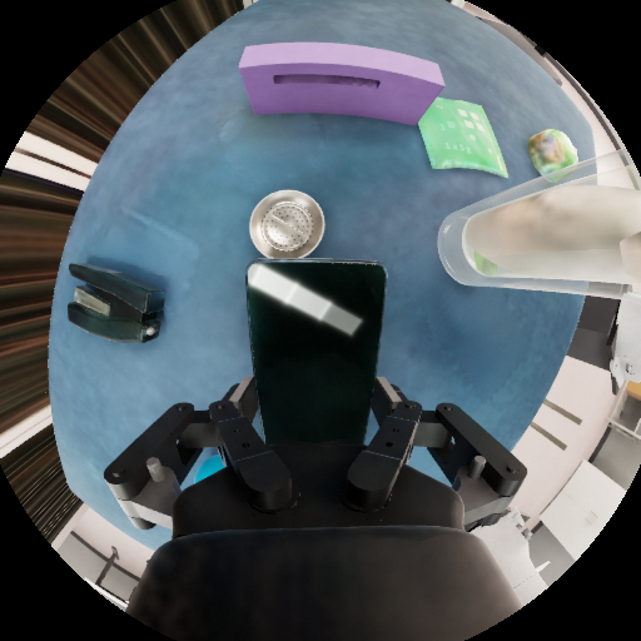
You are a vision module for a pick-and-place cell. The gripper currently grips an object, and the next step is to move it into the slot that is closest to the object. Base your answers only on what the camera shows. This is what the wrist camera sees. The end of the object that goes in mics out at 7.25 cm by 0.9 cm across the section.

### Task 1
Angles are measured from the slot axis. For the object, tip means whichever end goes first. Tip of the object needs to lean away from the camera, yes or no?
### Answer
Yes
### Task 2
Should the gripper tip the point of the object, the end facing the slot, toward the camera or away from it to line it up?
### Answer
Away from it
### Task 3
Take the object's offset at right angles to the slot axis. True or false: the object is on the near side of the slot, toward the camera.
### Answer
True
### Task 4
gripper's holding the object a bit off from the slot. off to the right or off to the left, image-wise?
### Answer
to the left
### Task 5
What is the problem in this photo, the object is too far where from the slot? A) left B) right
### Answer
A
